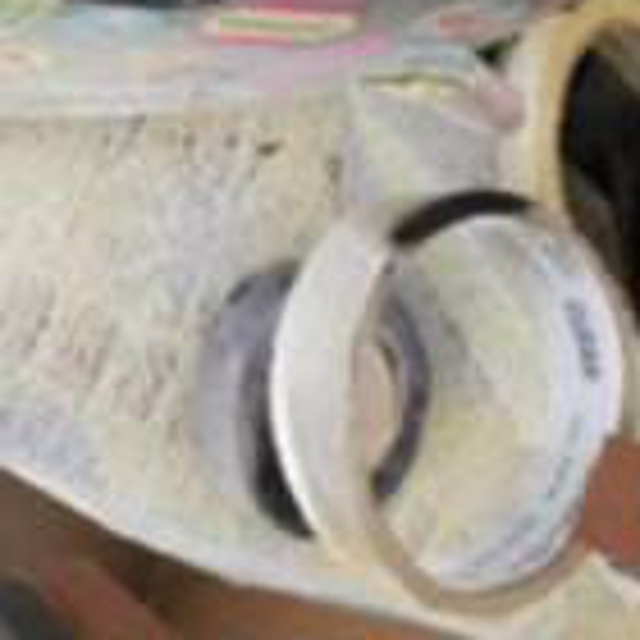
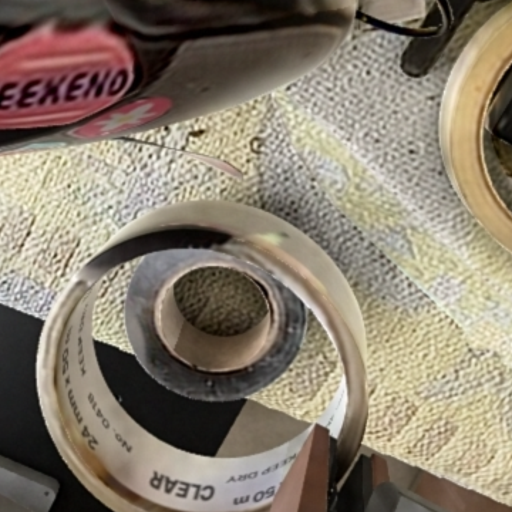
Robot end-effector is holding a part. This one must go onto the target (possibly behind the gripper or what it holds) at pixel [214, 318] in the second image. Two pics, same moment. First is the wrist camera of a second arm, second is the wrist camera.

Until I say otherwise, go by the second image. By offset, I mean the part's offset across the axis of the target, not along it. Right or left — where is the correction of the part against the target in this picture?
Left
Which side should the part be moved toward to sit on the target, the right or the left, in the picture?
left
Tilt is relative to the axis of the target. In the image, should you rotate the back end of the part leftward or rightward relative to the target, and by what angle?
Rightward, 5°
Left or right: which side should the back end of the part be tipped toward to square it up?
Right
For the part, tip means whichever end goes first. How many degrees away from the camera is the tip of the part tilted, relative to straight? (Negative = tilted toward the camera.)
5°
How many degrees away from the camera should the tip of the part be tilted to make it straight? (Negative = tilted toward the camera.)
-5°
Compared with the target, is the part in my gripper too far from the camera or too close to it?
It's too close to the camera.
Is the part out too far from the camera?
No
